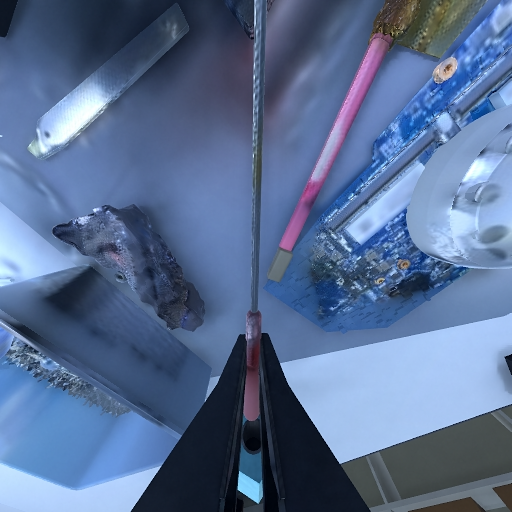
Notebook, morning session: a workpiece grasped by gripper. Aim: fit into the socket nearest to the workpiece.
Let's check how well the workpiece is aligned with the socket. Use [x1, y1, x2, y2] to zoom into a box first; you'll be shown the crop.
[200, 370, 320, 490]
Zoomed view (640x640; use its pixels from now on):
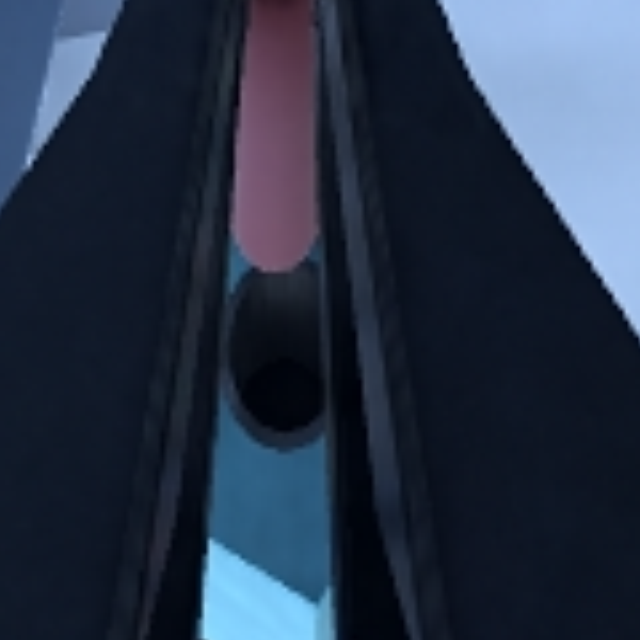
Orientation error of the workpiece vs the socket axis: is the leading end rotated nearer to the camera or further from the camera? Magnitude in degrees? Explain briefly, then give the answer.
If it were straight, the workpiece would be seen about 25° from end-on
It's seen about 26° from end-on
Its back end leans 26 - 25 = 1° further from the camera, so its leading end points nearer to the camera
So: 1° nearer
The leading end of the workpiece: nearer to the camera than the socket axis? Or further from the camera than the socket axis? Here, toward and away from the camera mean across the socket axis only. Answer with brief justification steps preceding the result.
Leading end at (275, 223), socket at (285, 344)
Gap along the axis ≈ 23.0 mm
Pushed straight in, it lands at (273, 323)
Its miss has a component of 20.1 px further from the camera
Scale that way ≈ 10.25 px/mm
Offset = 20.1 / 10.25 = 2.0 mm
So: Further
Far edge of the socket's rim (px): (287, 265)
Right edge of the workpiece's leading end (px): (317, 224)
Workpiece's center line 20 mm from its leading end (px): (277, 120)
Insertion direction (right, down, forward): [-0.02, 0.95, 0.32]
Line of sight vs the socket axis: 21°
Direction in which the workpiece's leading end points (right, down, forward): [-0.02, 0.95, 0.31]
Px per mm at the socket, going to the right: 7.2
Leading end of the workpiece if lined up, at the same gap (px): (288, 243)
